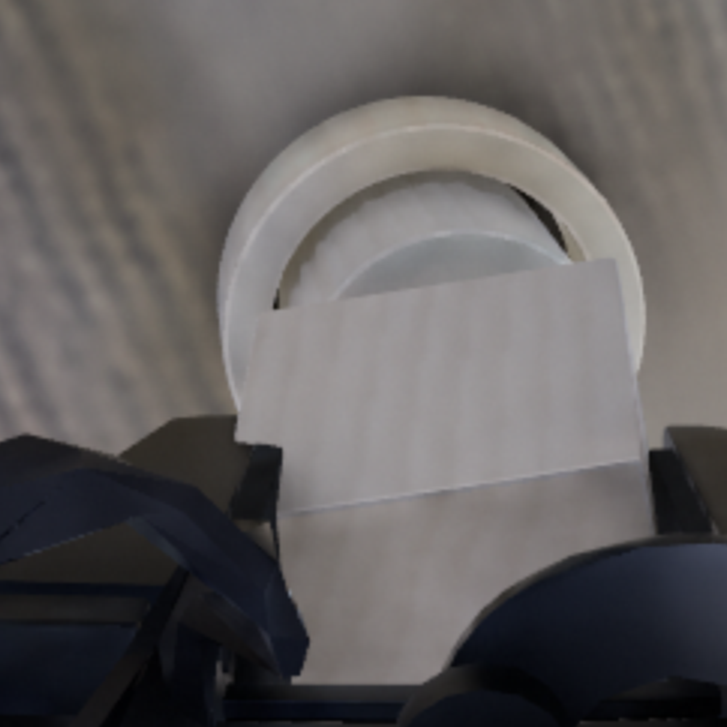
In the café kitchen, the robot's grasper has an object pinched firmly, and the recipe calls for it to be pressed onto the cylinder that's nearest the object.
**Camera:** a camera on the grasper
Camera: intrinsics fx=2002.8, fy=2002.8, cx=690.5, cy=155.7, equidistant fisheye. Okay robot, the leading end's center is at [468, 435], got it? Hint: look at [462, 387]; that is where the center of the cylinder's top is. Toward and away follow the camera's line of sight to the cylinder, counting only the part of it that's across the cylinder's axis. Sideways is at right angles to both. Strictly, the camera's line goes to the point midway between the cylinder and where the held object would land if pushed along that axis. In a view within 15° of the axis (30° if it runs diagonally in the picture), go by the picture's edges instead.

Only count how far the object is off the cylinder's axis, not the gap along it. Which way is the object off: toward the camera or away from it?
Toward the camera, 1 mm.
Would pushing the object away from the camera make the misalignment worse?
No
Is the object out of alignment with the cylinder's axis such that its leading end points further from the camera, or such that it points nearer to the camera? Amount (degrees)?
Nearer, 8°
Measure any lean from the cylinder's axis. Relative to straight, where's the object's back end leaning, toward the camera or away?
It's leaning away from the camera.
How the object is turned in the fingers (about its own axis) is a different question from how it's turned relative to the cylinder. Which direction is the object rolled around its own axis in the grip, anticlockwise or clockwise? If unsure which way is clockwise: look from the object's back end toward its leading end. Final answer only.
Anticlockwise
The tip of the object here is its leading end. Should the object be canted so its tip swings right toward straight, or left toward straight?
Left
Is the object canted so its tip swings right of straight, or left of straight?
Right
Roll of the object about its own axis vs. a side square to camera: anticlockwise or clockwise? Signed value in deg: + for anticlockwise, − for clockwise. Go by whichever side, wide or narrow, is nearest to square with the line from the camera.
11
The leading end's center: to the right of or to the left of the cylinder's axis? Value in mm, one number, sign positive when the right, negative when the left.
-1
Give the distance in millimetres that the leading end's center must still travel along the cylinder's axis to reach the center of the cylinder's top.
13 mm
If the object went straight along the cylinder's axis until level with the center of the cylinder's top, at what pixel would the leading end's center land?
[446, 385]
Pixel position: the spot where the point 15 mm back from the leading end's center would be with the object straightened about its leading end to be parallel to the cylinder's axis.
[498, 502]
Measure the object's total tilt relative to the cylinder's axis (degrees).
15°
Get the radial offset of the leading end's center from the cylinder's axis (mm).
2 mm
